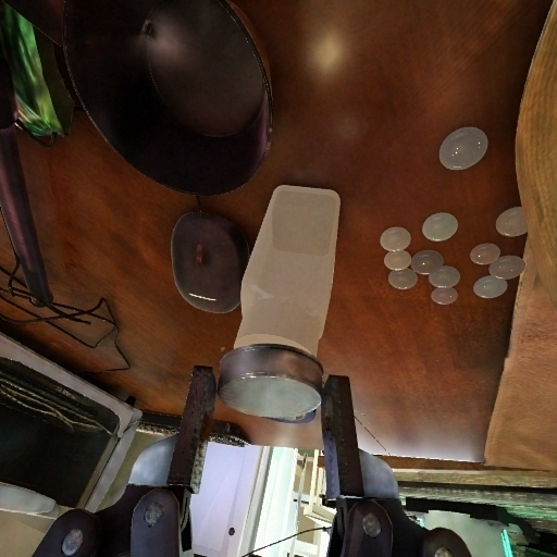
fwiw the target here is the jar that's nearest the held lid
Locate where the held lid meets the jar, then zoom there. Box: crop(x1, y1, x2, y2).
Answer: crop(160, 240, 350, 430)
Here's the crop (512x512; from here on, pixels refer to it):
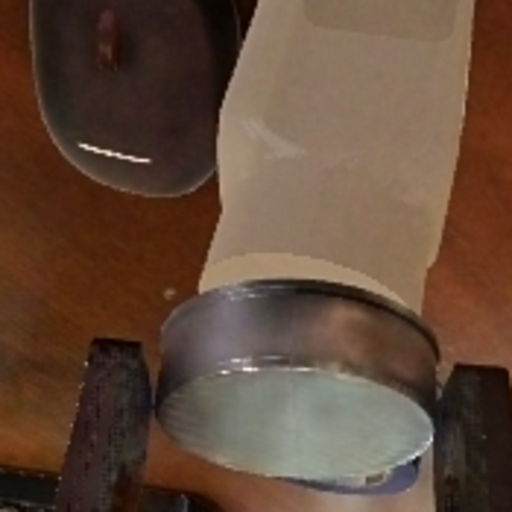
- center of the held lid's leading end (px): (299, 351)
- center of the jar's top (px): (306, 316)
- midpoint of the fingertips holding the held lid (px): (299, 364)
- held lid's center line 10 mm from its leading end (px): (295, 415)
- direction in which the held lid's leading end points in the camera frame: [0.05, -0.73, 0.68]
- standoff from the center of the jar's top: 8.3 mm
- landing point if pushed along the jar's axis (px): (310, 303)
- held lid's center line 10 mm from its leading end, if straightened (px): (285, 414)
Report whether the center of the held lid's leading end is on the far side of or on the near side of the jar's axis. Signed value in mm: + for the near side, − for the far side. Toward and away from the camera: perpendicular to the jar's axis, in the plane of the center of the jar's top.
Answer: 4.7
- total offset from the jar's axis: 4.7 mm
